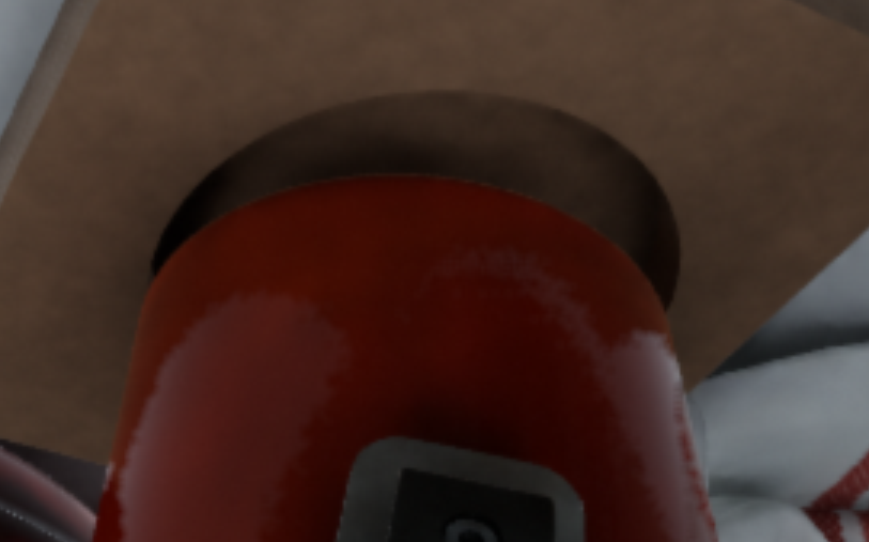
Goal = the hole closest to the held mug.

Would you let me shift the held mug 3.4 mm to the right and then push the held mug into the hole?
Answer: No. Tilt the held mug's rear end 7.2 deg to the right and 2.6 deg toward the viewer, pivoting on its leading end. Then make that move, and guide it straight in.
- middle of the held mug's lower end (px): (397, 342)
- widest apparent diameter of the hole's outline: 536 px
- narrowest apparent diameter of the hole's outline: 362 px
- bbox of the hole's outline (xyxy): [149, 91, 678, 457]
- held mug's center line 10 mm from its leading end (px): (397, 397)
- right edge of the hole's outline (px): (680, 259)
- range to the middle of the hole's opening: 19.3 cm
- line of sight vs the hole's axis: 48.4 deg
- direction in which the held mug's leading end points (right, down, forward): [0.09, -0.66, 0.75]
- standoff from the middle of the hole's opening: 7.2 mm
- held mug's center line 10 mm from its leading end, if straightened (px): (405, 394)
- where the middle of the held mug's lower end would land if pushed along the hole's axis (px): (391, 307)
